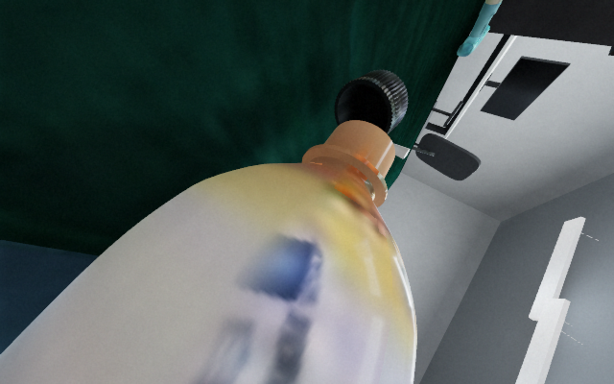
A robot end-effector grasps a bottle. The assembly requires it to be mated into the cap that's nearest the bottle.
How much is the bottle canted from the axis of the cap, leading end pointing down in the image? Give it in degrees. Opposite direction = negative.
-13
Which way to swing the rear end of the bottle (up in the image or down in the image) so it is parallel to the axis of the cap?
up
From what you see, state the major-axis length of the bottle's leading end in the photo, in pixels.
66
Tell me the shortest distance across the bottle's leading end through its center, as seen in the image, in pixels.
47
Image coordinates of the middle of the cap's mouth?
(360, 115)
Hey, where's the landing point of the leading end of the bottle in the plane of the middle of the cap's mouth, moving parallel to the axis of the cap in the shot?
(386, 126)
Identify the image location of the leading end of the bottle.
(361, 148)
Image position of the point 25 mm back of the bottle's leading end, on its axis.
(329, 199)
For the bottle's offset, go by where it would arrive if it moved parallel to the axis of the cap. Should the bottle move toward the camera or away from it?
away
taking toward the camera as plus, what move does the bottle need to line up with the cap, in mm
-7.2 mm
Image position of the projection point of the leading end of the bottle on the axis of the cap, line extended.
(334, 135)
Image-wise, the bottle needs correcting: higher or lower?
Higher
